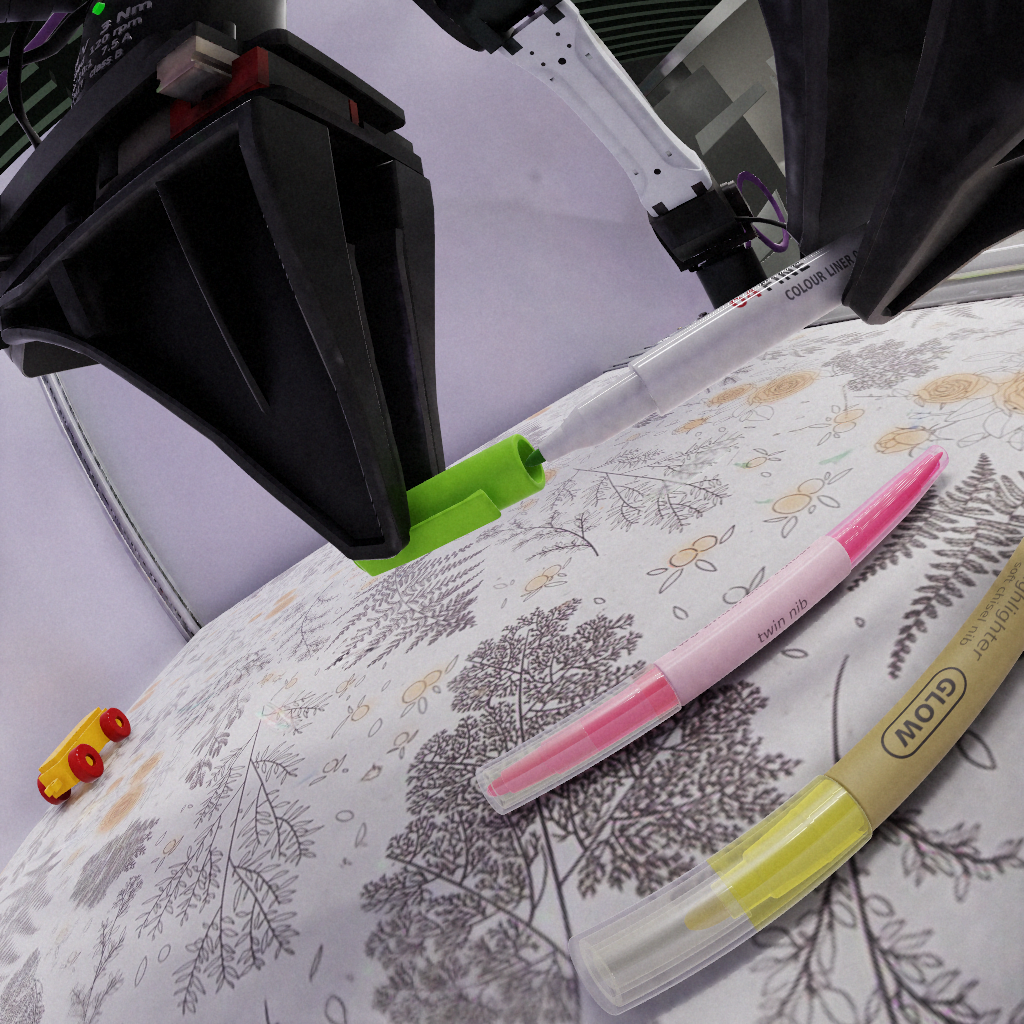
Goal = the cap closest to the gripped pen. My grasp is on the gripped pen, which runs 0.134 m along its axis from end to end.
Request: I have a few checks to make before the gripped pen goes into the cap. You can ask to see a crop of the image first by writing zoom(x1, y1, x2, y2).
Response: zoom(430, 320, 650, 540)
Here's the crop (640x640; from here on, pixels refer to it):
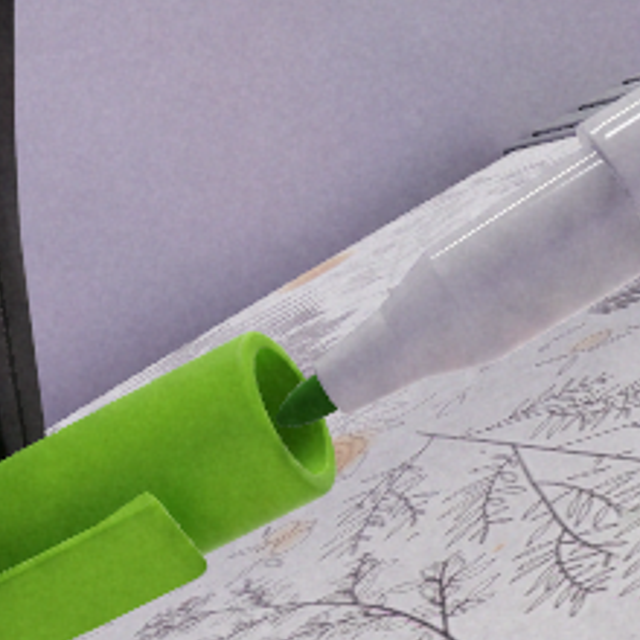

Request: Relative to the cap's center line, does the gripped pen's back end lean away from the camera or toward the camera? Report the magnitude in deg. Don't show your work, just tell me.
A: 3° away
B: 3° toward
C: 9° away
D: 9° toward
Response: C

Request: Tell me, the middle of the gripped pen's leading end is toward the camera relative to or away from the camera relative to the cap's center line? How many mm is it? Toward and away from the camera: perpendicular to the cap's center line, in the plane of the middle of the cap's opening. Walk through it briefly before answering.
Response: Leading end at (277, 423), cap at (291, 411)
Gap along the axis ≈ 0.6 mm
Pushed straight in, it lands at (267, 427)
Its miss has a component of 28.2 px toward the camera
Scale that way ≈ 5.31 px/mm
Offset = 28.2 / 5.31 = 5.3 mm
Answer: toward, 5.3 mm

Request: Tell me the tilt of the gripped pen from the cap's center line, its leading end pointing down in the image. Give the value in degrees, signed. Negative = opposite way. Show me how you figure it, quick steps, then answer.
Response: Leading end at (277, 423)
20 mm back along its center line: (571, 236)
If it were straight, that would be at (588, 270)
The difference has a component of 38.0 px up in the image
At about 18.06 px/mm, that's 38.0 / 18.06 = 2.1 mm
Its back end leans asin(2.1 / 20) = 6° that way, so its leading end points down in the image
Answer: 6
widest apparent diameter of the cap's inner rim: 136 px
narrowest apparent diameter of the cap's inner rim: 42 px
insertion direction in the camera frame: [-0.84, 0.39, 0.38]
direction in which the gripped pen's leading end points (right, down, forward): [-0.83, 0.51, 0.23]
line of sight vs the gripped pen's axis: 80°
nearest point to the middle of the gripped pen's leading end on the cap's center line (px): (299, 406)
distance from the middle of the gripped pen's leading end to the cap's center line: 5.3 mm
